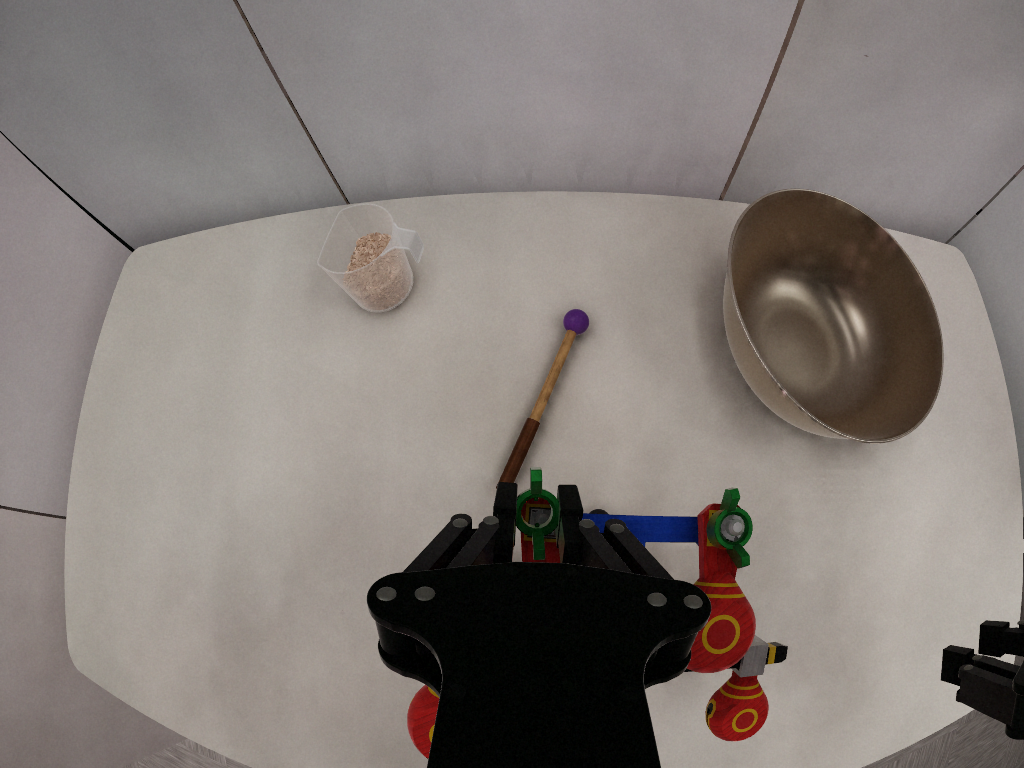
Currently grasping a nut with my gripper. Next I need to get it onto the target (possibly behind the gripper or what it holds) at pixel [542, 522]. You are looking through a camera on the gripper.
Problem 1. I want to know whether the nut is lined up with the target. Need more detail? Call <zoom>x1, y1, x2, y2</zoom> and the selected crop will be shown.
<zoom>470, 460, 570, 560</zoom>
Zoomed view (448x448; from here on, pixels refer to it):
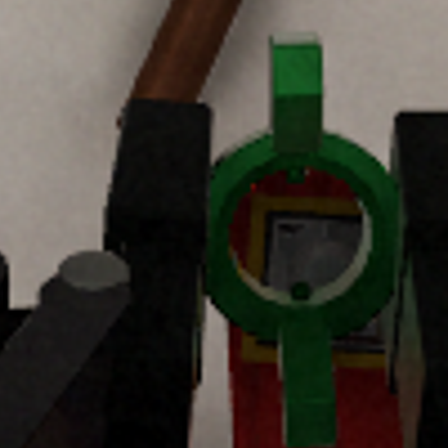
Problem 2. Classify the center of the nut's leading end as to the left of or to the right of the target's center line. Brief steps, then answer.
Leading end at (295, 225), target at (326, 279)
Gap along the axis ≈ 1.4 mm
Pushed straight on, it lands at (295, 225)
Its miss has a component of 30.1 px to the left
Scale that way ≈ 11.49 px/mm
Offset = 30.1 / 11.49 = 2.6 mm
Final answer: Left
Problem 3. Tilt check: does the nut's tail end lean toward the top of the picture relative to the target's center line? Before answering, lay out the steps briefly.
Leading end at (295, 225)
10 mm back along its center line: (300, 237)
If it were straight, that would be at (293, 222)
The difference has a component of 15.2 px toward the bottom of the picture
At about 12.1 px/mm, that's 15.2 / 12.1 = 1.3 mm
Its tail end leans asin(1.3 / 10) = 7° that way, so its leading end points toward the top of the picture
Final answer: No
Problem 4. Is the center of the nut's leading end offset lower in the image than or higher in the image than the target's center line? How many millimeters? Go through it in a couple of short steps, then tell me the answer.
Leading end at (295, 225), target at (326, 279)
Gap along the axis ≈ 1.4 mm
Pushed straight on, it lands at (295, 225)
Its miss has a component of 54.0 px toward the top of the picture
Scale that way ≈ 11.32 px/mm
Offset = 54.0 / 11.32 = 4.8 mm
Final answer: Higher, 4.8 mm
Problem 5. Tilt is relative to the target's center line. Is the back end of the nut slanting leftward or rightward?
It slants rightward.
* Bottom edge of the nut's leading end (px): (295, 327)
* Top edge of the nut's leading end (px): (295, 122)
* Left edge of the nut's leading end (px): (191, 226)
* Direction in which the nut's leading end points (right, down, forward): [0.01, 0.18, 0.98]
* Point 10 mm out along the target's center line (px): (326, 279)
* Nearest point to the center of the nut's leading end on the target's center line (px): (326, 279)
